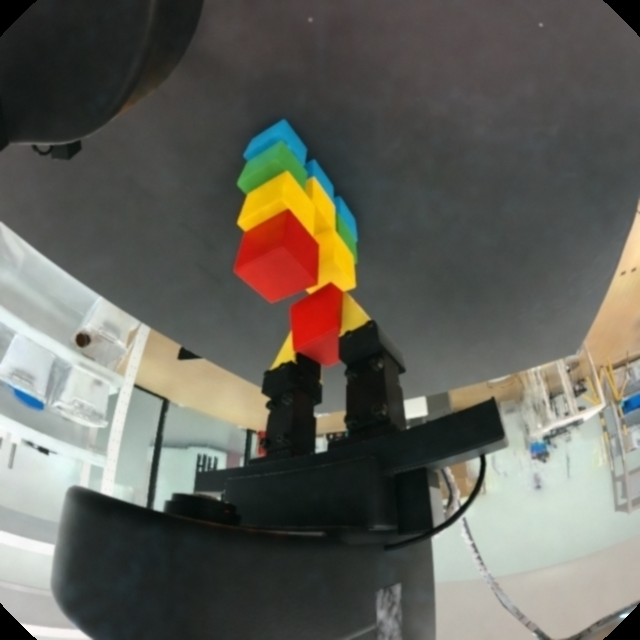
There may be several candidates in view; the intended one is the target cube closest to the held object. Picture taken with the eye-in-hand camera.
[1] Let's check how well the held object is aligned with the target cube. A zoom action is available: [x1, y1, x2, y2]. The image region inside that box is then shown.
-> [240, 220, 410, 390]
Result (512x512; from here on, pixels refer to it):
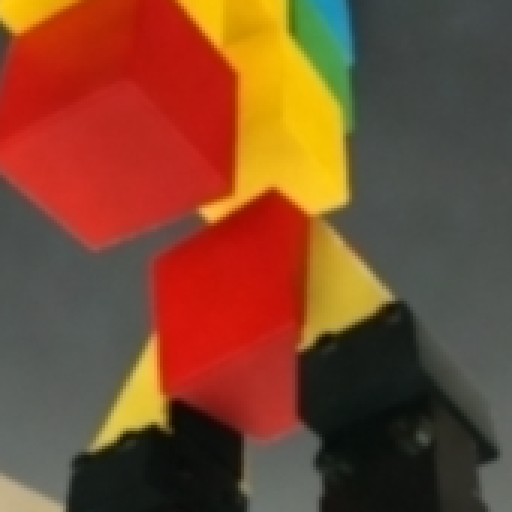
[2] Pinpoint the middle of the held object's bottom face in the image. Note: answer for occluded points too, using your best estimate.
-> (258, 256)
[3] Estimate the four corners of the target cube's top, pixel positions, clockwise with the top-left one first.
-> (155, 169), (284, 117), (350, 204), (230, 245)
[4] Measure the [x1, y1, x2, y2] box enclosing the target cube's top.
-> [155, 117, 350, 245]
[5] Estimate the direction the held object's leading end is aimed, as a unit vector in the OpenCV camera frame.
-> [-0.10, -0.82, 0.57]
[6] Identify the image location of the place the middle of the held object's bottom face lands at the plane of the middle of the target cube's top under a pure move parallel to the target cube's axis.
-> (259, 173)
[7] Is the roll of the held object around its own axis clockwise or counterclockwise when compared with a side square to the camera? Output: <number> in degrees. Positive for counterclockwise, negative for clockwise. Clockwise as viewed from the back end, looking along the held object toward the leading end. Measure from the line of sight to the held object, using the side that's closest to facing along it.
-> 33
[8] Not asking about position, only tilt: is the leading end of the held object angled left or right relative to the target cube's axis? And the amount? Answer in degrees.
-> 7 degrees left
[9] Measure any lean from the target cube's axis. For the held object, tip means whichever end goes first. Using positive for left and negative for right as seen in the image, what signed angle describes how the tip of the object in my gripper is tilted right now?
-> 7°
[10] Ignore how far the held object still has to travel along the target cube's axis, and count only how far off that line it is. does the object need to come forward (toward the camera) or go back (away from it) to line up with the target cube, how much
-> back, 4.3 mm
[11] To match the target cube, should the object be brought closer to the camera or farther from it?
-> Farther
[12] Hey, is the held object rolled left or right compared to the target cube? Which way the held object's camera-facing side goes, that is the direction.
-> Left
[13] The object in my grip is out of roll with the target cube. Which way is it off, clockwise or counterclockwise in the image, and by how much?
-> Counterclockwise, by 8°.
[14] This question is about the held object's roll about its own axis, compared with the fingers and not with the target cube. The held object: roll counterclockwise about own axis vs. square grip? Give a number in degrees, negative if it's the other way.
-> 0
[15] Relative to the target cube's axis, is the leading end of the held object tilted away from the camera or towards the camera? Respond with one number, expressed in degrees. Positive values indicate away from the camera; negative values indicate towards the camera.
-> 1
